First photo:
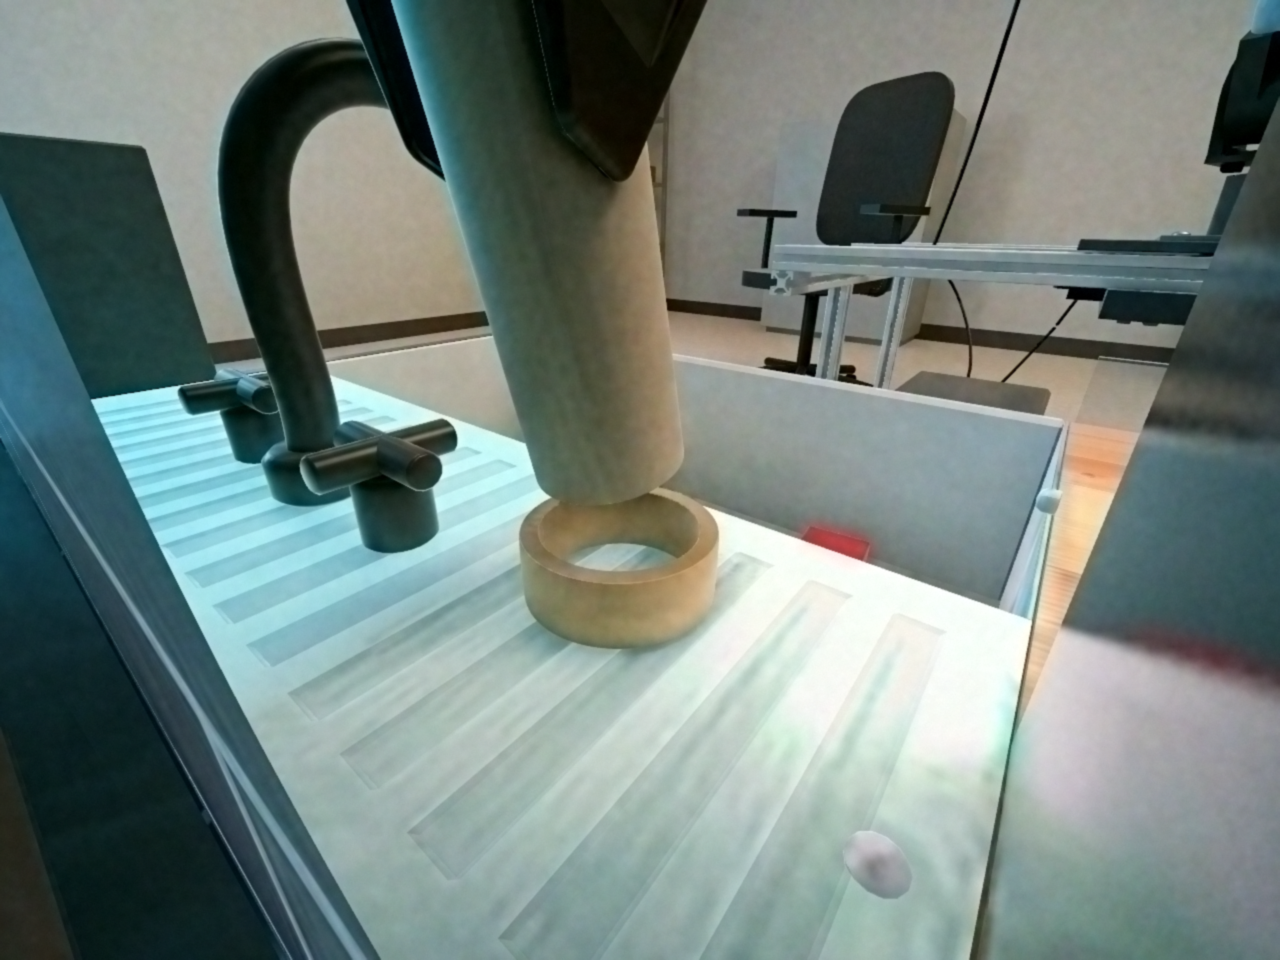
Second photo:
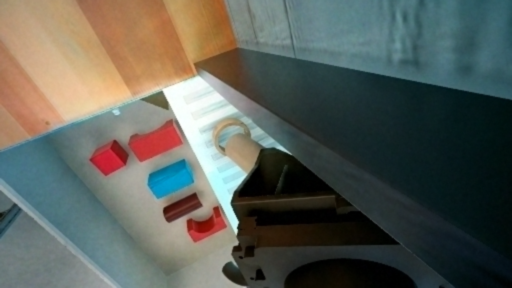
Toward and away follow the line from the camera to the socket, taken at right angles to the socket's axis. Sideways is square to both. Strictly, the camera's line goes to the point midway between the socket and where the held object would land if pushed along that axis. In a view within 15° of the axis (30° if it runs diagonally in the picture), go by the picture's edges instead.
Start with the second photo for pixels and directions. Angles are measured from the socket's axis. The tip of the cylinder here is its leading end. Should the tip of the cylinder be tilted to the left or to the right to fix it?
The tip should be tilted to the right.
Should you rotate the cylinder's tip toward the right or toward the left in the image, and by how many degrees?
Toward the right, 12°
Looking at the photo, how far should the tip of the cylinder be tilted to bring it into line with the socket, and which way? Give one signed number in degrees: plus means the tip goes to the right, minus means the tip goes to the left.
12°
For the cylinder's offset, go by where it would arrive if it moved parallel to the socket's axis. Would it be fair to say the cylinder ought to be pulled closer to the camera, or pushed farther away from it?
pulled
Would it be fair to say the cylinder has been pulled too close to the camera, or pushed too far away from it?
pushed
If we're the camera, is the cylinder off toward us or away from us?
away from us
